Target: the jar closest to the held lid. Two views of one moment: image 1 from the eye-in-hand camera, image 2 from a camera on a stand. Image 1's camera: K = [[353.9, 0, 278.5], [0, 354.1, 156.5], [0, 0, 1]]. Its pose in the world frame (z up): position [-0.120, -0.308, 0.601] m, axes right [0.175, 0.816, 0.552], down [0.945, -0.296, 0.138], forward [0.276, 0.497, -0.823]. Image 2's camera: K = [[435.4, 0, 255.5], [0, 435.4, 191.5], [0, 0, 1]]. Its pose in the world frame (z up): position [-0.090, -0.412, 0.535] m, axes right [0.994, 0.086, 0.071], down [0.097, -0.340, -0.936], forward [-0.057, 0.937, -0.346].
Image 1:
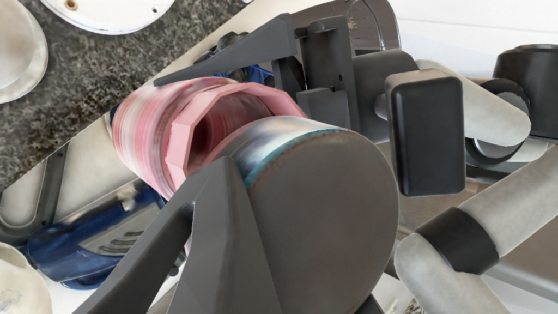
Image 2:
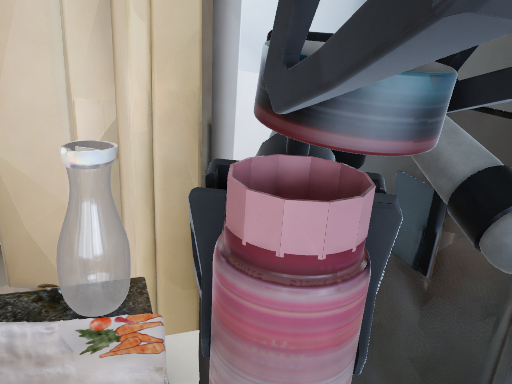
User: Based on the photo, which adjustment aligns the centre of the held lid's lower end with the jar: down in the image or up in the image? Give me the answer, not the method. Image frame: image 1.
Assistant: up
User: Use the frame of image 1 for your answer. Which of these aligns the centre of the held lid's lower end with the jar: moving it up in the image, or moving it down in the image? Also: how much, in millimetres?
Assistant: 15 mm up
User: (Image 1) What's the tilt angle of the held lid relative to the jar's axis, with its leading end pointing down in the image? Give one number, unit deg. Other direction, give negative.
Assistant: -5.3
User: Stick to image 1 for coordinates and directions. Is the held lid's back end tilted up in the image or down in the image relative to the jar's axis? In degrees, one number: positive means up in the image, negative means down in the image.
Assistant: -5.3
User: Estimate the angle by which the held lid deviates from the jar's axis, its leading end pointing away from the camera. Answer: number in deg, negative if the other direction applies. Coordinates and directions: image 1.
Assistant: 1.0
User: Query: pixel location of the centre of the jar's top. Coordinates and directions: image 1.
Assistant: (256, 158)
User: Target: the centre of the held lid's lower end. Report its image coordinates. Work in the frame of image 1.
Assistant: (276, 211)
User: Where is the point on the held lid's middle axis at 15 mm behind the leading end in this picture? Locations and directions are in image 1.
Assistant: (300, 228)
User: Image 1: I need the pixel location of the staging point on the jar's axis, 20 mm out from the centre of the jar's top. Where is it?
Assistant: (286, 166)
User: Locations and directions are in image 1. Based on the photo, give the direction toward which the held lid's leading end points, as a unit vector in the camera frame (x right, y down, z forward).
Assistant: [-0.50, -0.22, 0.84]
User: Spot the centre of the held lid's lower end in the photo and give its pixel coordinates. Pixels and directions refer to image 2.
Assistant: (342, 126)
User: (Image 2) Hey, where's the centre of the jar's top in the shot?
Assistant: (299, 173)
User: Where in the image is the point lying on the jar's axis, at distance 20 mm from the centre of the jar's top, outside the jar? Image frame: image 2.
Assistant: (305, 124)
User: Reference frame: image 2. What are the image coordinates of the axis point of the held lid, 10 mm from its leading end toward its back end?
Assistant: (348, 98)
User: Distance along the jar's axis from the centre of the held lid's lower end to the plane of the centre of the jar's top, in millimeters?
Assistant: 22 mm
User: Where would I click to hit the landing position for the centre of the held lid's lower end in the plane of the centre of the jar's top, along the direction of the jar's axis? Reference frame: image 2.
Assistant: (334, 183)
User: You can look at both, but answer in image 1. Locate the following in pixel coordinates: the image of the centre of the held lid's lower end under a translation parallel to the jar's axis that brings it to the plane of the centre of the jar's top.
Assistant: (245, 196)
